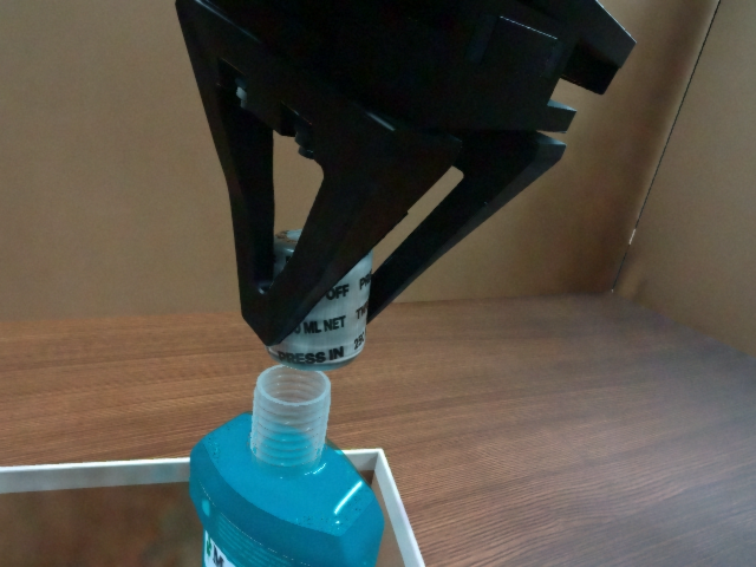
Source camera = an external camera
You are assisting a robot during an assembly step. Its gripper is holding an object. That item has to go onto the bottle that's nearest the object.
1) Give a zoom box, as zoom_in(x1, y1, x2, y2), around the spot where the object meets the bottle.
zoom_in(230, 260, 420, 450)
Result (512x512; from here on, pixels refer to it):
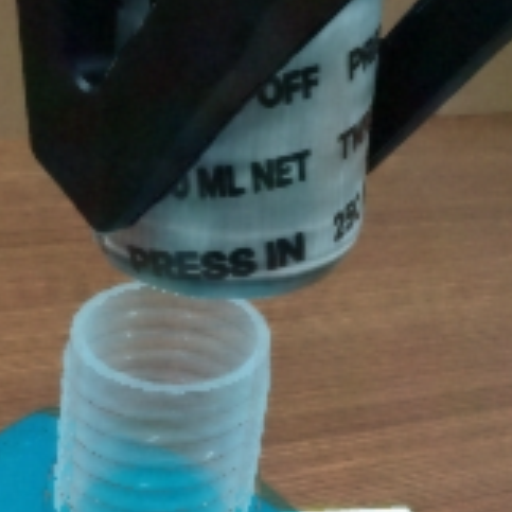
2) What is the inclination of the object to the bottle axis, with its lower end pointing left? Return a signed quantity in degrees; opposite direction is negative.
-1.9
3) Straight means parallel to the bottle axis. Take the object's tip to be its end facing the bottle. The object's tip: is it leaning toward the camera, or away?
toward
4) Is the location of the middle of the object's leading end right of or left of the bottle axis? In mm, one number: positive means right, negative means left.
5
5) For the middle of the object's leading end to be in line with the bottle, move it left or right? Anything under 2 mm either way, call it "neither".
Left
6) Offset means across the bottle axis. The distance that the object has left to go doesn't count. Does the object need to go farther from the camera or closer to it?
Closer to the camera, by 5 mm.
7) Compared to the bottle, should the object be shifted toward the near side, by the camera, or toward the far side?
Toward the near side, 5 mm.
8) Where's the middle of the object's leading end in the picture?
[222, 239]
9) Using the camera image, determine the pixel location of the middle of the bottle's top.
[172, 331]
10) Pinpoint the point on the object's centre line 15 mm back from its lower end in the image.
[232, 123]
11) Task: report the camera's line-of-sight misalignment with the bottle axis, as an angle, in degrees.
55.8 degrees
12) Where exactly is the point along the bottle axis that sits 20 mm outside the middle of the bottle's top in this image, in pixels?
[188, 183]
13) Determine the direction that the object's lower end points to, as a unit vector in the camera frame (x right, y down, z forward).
[-0.12, 0.94, 0.31]
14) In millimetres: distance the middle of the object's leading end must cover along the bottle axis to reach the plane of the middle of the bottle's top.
11 mm
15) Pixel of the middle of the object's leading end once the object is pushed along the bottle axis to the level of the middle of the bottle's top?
[213, 313]
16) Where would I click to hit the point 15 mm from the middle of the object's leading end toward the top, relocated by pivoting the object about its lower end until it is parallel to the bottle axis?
[236, 126]
